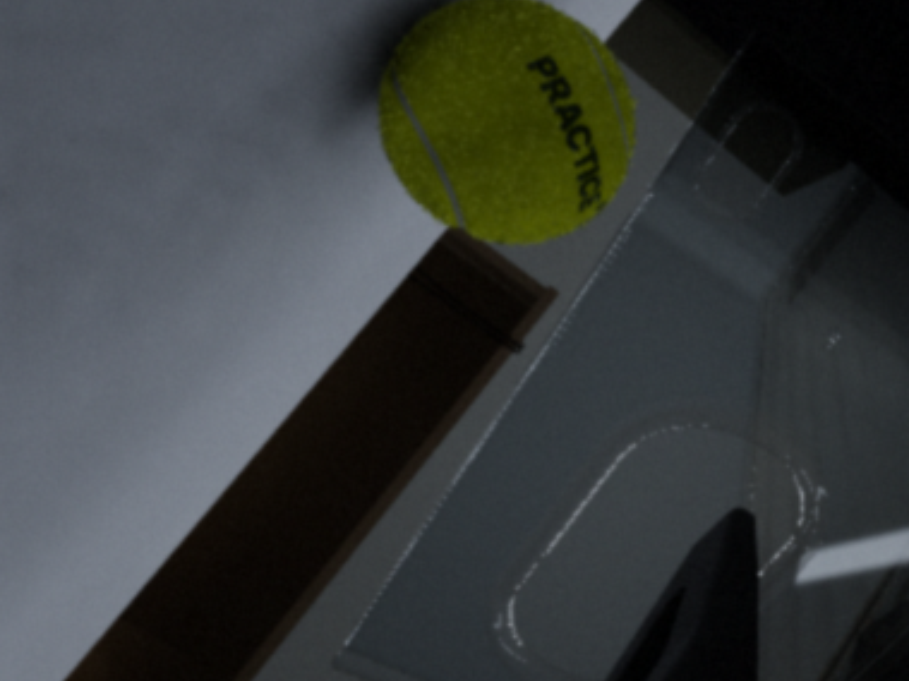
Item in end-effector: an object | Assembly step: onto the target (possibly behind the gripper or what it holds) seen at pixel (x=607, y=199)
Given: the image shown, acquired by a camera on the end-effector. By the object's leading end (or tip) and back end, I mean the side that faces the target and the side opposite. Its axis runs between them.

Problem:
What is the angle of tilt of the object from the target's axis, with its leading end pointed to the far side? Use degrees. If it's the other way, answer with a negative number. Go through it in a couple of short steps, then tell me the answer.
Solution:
If it were straight, the object would be seen about 91° from end-on
It's seen about 90° from end-on
Its back end leans 91 - 90 = 1° to the near side, so its leading end points to the far side
Answer: +1
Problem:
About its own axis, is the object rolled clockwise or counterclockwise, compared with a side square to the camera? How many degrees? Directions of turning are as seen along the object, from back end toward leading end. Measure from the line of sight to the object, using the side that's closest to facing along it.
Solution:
20° counterclockwise
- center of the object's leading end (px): (635, 205)
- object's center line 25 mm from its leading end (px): (708, 254)
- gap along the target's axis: 7.3 mm
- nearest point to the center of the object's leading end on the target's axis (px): (627, 215)
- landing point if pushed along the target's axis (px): (615, 189)
